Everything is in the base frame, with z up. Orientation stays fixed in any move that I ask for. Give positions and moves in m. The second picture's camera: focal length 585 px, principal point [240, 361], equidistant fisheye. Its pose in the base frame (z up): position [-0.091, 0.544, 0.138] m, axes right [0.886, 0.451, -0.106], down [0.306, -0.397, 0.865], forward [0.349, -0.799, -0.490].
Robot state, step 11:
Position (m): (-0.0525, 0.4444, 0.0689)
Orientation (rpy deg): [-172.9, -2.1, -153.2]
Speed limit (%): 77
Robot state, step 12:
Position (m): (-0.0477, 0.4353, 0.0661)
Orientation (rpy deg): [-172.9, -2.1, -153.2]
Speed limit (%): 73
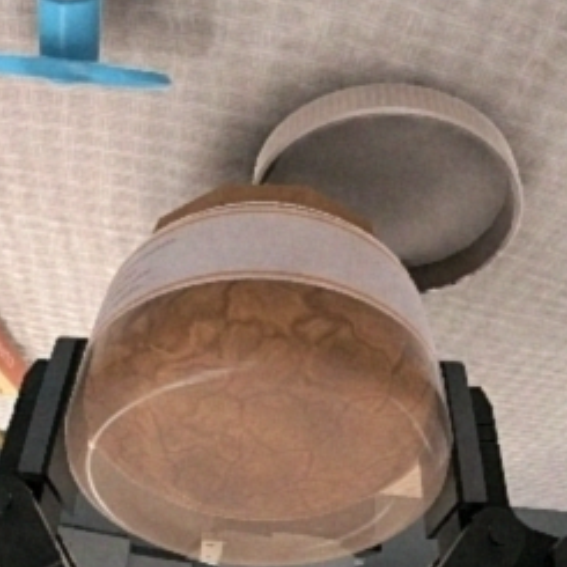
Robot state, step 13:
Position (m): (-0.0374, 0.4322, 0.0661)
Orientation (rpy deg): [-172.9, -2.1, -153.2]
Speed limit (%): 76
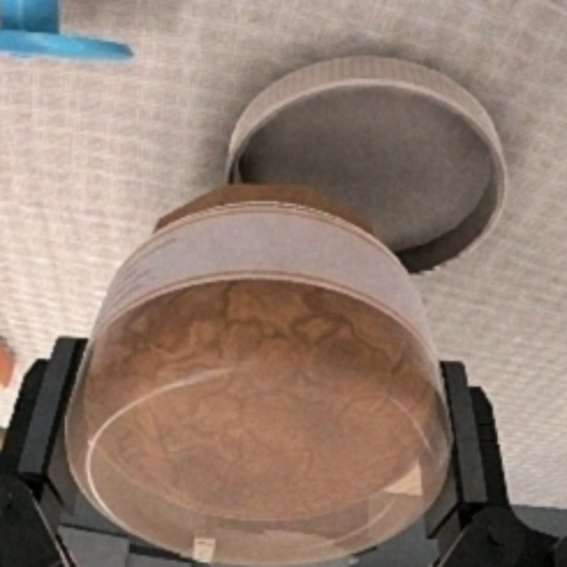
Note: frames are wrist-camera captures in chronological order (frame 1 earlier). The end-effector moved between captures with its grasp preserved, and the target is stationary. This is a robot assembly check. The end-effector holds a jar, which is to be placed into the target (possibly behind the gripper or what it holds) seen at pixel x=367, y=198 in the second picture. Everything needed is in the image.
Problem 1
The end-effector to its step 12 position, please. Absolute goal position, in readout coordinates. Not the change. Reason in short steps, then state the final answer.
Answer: Now at (-0.0374, 0.4322, 0.0661)
Move by (-0.0103, 0.0031, 0.0000)
x: -0.0374 - 0.0103 = -0.0477
y: 0.4322 + 0.0031 = 0.4353
z: 0.0661 + 0.0000 = 0.0661
Answer: (-0.0477, 0.4353, 0.0661)
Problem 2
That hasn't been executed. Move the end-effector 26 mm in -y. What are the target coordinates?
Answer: (-0.0374, 0.4062, 0.0661)
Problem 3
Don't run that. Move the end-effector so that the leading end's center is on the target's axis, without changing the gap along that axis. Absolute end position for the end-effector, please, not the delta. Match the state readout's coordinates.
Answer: (-0.0210, 0.4591, 0.0661)
